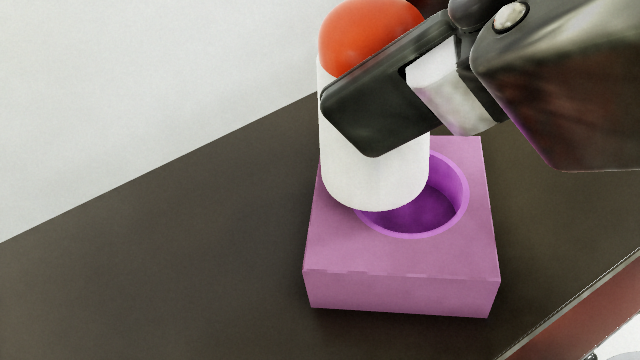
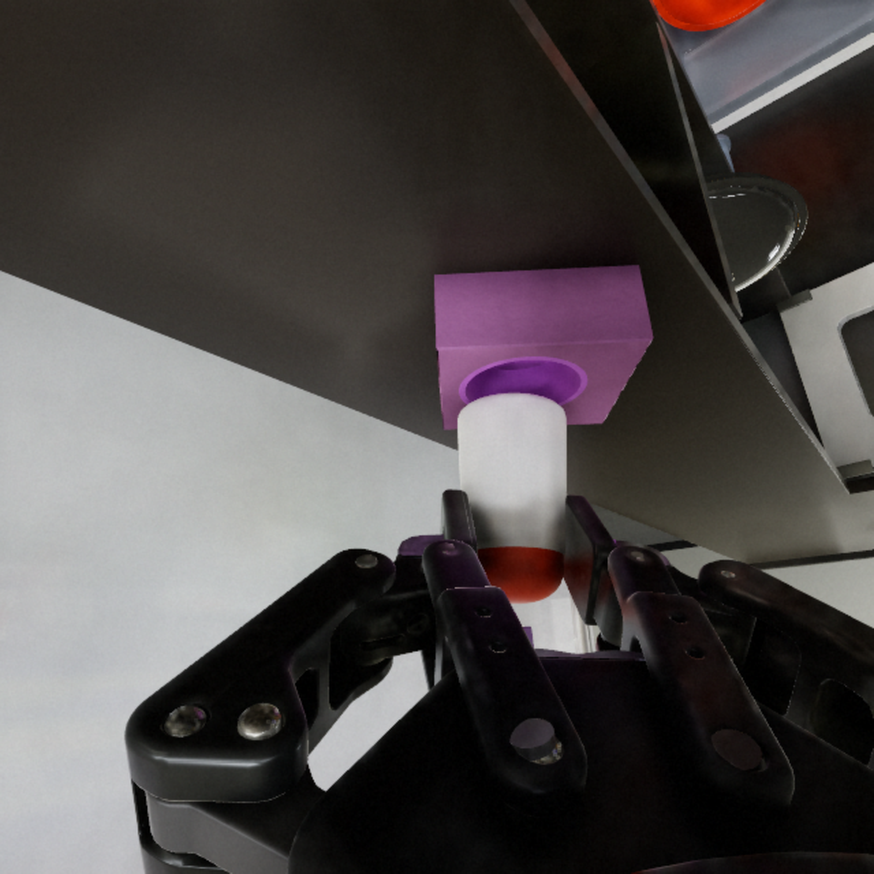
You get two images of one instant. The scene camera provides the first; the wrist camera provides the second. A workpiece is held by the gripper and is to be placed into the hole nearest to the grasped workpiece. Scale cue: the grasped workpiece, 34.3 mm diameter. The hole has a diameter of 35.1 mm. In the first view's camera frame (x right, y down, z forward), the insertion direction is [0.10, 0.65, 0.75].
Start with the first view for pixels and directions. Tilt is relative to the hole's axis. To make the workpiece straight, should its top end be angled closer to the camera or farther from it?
It should be angled closer to the camera.
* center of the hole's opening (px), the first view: [407, 188]
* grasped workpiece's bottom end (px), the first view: [374, 174]
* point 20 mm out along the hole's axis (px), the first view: [410, 145]
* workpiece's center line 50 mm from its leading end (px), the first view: [372, 36]
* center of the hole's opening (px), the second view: [522, 388]
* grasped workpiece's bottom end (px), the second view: [511, 414]
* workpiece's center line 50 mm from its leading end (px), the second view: [514, 571]
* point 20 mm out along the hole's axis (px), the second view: [528, 449]
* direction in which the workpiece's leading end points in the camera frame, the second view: [0.03, -0.93, 0.37]
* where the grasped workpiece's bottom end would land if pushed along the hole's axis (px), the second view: [510, 404]
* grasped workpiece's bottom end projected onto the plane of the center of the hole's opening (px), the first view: [374, 181]
